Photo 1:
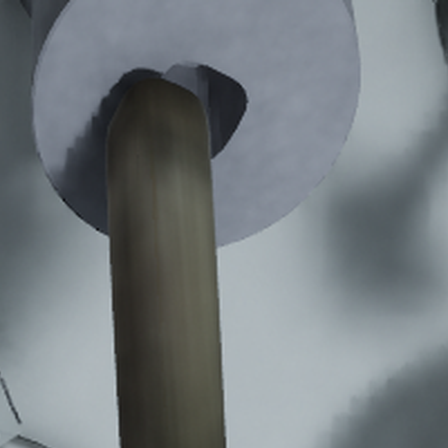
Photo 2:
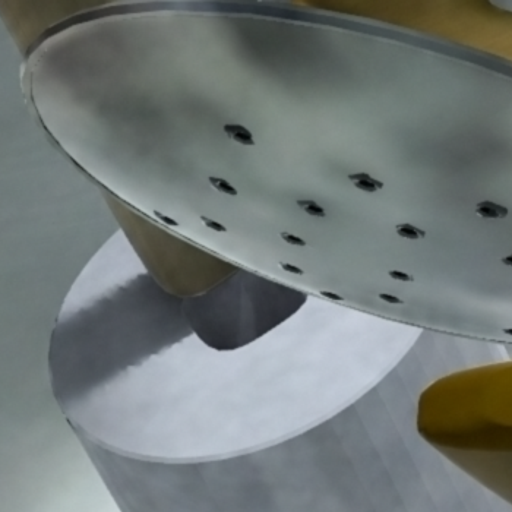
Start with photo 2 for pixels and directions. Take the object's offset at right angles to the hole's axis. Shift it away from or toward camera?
Toward
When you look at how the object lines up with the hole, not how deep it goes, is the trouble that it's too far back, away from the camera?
Yes
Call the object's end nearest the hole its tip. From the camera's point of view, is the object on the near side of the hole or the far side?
The far side.
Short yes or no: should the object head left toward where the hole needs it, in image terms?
No
